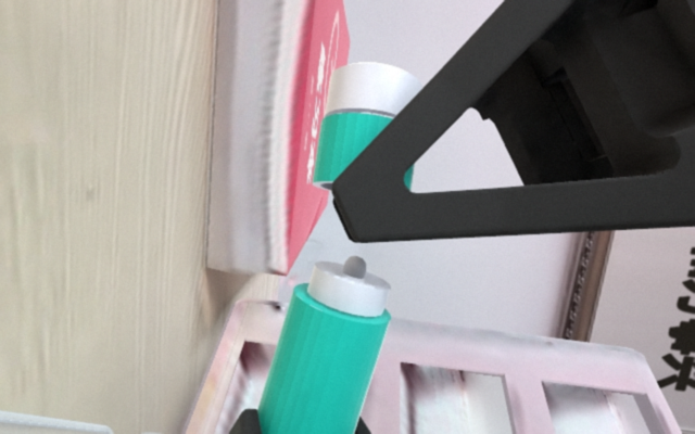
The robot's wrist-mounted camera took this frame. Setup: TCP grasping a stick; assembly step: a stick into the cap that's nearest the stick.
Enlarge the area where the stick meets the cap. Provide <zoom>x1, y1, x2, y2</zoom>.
<zoom>130, 4, 560, 434</zoom>
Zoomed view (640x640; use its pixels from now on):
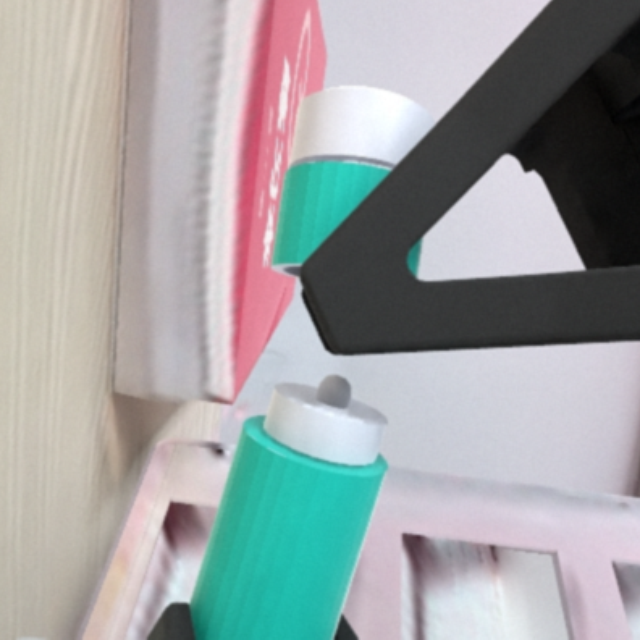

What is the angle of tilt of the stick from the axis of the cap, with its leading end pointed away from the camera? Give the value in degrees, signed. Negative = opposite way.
-7

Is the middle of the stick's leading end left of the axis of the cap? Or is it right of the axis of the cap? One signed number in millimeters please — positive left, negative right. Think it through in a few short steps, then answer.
Leading end at (339, 375), cap at (343, 277)
Gap along the axis ≈ 16.6 mm
Pushed straight in, it lands at (353, 277)
Its miss has a component of 9.4 px right
Scale that way ≈ 5.88 px/mm
Offset = 9.4 / 5.88 = 1.6 mm
So: -1.6

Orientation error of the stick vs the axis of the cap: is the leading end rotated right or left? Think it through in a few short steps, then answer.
Leading end at (339, 375)
30 mm back along its center line: (287, 542)
If it were straight, that would be at (314, 557)
The difference has a component of 28.3 px left
At about 5.98 px/mm, that's 28.3 / 5.98 = 4.7 mm
Its rear end leans asin(4.7 / 30) = 9° that way, so its leading end points right
So: Right

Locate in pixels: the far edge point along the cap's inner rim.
(342, 284)

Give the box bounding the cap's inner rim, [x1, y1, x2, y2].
[282, 265, 404, 288]

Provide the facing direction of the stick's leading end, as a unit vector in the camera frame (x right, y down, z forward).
[0.29, -0.95, -0.07]

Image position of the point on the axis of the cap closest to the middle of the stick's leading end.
(330, 373)
